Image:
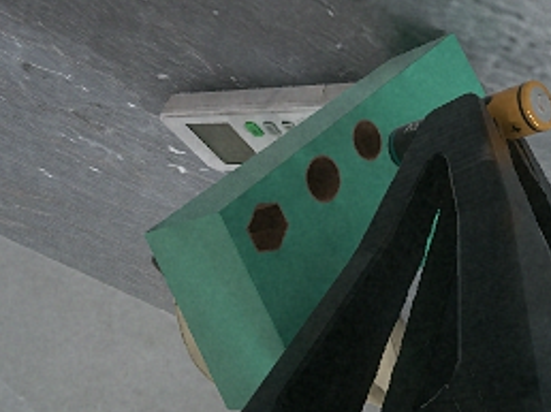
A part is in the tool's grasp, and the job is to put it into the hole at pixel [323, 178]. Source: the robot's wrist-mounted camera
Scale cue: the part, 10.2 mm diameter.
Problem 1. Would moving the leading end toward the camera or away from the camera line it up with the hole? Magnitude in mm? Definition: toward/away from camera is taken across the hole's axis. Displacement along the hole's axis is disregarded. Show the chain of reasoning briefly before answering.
Leading end at (401, 148), hole at (323, 178)
Gap along the axis ≈ 22.8 mm
Pushed straight in, it lands at (341, 166)
Its miss has a component of 20.0 px away from the camera
Scale that way ≈ 2.9 px/mm
Offset = 20.0 / 2.9 = 6.9 mm
So: Toward, 6.9 mm
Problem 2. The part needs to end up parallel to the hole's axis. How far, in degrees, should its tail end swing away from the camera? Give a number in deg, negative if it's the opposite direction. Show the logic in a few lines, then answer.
Leading end at (401, 148)
30 mm back along its center line: (491, 119)
If it were straight, that would be at (498, 119)
The difference has a component of 6.3 px toward the camera
At about 2.47 px/mm, that's 6.3 / 2.47 = 2.6 mm
Its tail end leans asin(2.6 / 30) = 5° that way, so its leading end points away from the camera
So: +5
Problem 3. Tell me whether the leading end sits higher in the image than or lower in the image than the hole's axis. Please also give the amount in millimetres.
Higher, 1.6 mm
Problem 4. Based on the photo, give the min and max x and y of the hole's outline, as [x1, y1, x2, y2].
[307, 156, 339, 200]
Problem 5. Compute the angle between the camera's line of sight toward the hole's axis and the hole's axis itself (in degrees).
40°
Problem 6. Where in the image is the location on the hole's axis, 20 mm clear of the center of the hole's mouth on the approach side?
(376, 162)
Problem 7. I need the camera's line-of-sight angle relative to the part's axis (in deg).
43°
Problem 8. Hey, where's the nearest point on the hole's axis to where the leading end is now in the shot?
(384, 160)
